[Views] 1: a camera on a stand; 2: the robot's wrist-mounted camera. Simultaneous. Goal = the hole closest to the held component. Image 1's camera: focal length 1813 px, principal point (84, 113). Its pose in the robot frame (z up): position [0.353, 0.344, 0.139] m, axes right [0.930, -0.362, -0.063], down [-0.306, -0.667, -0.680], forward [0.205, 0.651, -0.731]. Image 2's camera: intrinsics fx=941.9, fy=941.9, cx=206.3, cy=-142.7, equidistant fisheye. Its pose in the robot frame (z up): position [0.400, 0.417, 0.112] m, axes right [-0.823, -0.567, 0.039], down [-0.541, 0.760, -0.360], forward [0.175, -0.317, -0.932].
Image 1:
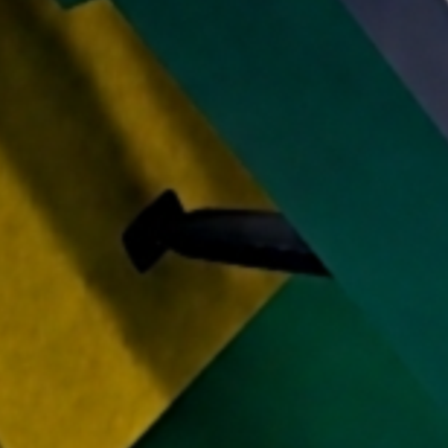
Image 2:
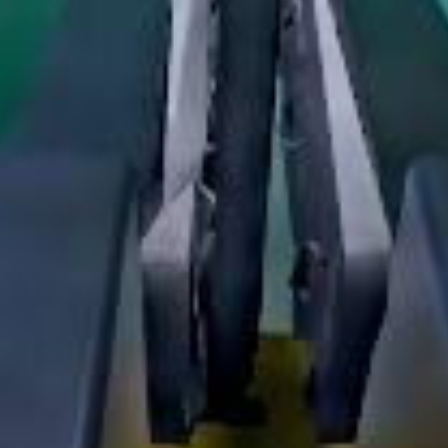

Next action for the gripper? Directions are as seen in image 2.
Tilt the held component's rear end 5° right, pivoting on its leading end. Then slide it straight in.

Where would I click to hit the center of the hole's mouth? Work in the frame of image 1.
(156, 230)

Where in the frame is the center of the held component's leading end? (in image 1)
(158, 229)

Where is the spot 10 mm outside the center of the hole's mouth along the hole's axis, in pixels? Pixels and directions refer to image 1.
(245, 245)

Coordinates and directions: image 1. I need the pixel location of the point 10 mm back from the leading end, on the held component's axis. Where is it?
(255, 240)

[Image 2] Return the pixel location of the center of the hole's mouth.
(227, 409)

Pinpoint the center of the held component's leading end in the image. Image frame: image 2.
(227, 407)

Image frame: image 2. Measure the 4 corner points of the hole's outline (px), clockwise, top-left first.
(190, 391), (263, 397), (265, 427), (188, 421)

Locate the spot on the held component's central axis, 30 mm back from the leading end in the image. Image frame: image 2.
(240, 100)

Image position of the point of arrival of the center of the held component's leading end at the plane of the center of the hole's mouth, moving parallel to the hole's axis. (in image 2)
(227, 410)

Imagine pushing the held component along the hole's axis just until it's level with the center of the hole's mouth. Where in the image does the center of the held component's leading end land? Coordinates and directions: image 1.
(155, 228)

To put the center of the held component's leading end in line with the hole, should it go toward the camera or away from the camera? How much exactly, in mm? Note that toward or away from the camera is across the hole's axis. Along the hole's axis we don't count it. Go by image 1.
away, 0.1 mm
